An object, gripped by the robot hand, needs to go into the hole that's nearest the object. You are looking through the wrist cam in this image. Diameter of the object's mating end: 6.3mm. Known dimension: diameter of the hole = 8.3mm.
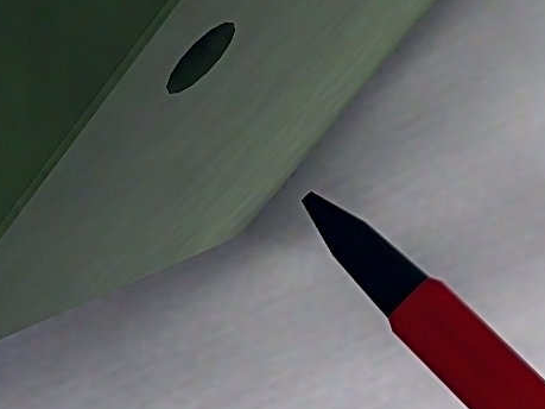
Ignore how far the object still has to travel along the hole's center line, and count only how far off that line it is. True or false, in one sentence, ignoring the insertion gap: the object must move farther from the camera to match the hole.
True, it must move farther from the camera.
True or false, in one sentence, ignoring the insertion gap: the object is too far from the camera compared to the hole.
False, it is not too far from the camera.
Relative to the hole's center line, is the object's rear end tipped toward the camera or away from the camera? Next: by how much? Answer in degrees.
1.2° toward
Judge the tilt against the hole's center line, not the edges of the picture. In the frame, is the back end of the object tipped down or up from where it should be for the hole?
down
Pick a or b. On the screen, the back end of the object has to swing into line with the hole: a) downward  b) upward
b
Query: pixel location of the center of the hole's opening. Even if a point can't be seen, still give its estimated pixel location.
(201, 58)
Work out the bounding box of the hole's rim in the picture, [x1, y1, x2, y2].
[167, 22, 234, 93]
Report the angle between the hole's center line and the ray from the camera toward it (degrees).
72.8
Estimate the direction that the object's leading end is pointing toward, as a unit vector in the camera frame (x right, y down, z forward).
[-0.71, -0.70, 0.00]
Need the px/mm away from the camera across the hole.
3.6
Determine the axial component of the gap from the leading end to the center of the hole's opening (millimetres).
15.6
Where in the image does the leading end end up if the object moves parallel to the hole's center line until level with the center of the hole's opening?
(168, 68)
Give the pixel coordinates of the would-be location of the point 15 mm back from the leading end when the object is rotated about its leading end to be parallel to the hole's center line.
(438, 318)
